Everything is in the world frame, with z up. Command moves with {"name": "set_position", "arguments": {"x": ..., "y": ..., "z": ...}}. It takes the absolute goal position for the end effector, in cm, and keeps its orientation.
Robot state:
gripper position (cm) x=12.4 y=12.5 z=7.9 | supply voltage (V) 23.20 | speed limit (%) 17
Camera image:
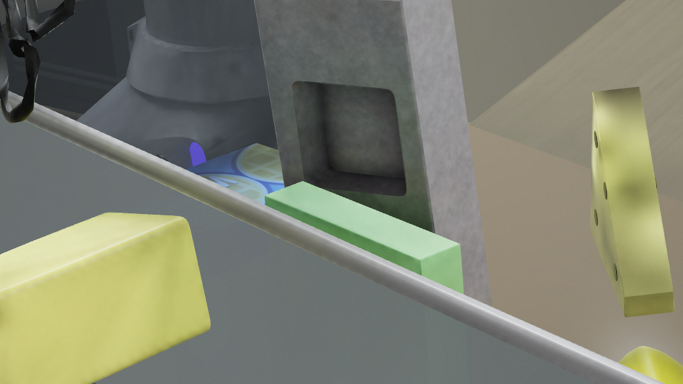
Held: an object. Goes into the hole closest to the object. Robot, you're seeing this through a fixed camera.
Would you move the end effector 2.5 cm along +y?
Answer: {"name": "set_position", "arguments": {"x": 12.4, "y": 15.0, "z": 7.9}}
